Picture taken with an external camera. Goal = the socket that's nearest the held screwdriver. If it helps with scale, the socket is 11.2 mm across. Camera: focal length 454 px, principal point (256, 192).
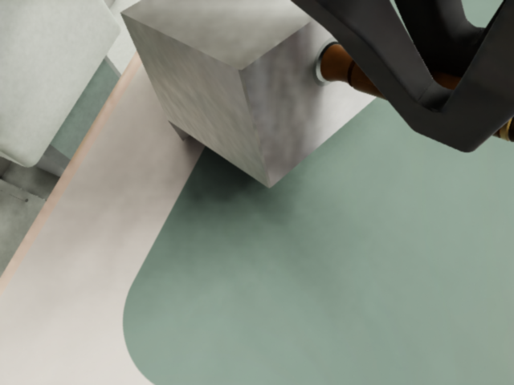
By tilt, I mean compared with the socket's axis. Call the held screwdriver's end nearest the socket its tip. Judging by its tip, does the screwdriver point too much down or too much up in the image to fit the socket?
down
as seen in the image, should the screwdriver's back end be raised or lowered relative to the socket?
it should be lowered.
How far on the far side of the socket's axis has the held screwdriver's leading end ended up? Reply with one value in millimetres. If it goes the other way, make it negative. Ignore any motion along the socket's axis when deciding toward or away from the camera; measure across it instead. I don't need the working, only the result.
-5.2
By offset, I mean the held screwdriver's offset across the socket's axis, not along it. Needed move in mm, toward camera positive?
-5.2 mm
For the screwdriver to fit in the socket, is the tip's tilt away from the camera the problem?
Yes
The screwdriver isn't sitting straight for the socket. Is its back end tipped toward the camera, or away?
Toward
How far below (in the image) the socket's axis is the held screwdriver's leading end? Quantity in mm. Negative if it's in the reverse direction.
-0.1
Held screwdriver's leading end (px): (331, 62)
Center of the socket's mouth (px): (329, 61)
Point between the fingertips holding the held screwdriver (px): (454, 113)
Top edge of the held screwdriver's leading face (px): (337, 44)
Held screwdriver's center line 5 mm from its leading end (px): (346, 66)
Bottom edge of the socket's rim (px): (321, 81)
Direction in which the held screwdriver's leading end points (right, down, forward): [-0.65, -0.41, 0.64]
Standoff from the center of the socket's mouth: 4.1 mm
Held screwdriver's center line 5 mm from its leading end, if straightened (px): (346, 68)
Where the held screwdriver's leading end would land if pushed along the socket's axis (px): (319, 57)
